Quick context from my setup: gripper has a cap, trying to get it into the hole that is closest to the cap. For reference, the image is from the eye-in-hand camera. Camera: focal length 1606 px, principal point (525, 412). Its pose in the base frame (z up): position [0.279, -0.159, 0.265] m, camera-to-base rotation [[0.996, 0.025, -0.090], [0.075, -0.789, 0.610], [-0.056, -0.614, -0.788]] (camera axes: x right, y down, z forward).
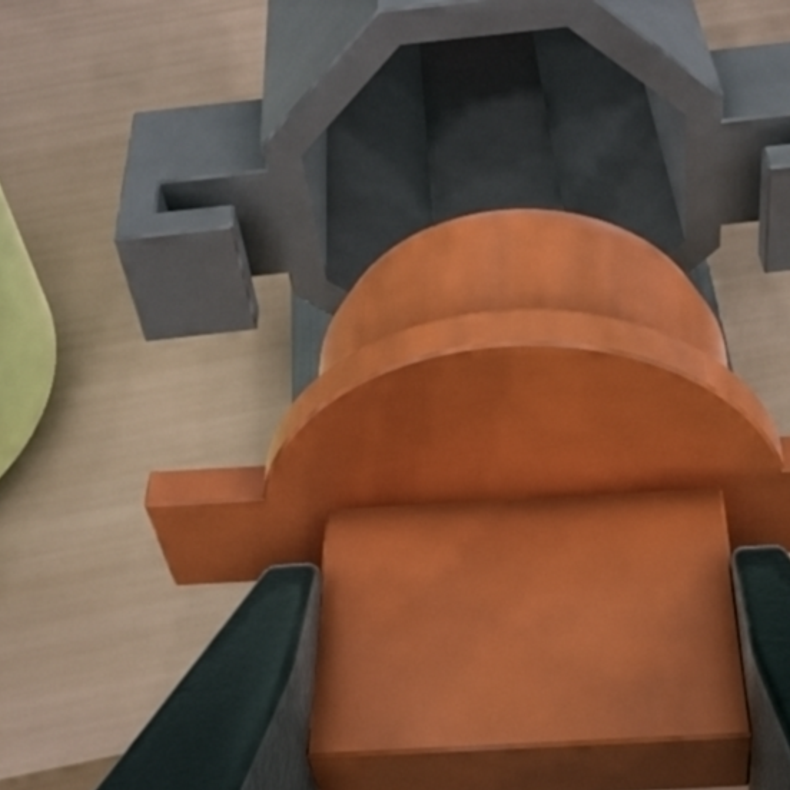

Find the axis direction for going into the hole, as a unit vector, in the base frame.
[-0.17, 0.98, -0.14]
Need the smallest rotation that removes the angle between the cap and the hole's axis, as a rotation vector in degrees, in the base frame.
[-4, 0, 4]
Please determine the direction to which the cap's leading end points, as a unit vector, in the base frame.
[-0.09, 0.99, -0.07]
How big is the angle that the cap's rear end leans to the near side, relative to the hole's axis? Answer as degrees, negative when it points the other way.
-4
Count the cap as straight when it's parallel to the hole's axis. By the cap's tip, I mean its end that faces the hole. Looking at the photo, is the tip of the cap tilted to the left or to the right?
To the right.
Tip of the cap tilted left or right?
Right
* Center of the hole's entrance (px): (500, 200)
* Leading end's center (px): (522, 348)
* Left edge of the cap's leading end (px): (335, 361)
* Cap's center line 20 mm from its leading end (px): (526, 510)
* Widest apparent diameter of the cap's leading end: 379 px
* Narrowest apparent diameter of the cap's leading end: 265 px
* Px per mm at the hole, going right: 9.3
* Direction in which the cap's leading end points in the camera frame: [-0.02, -0.74, 0.67]
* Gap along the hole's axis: 2.4 cm
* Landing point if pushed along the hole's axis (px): (503, 201)
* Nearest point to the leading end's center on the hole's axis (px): (519, 346)
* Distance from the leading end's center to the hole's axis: 0.0 cm
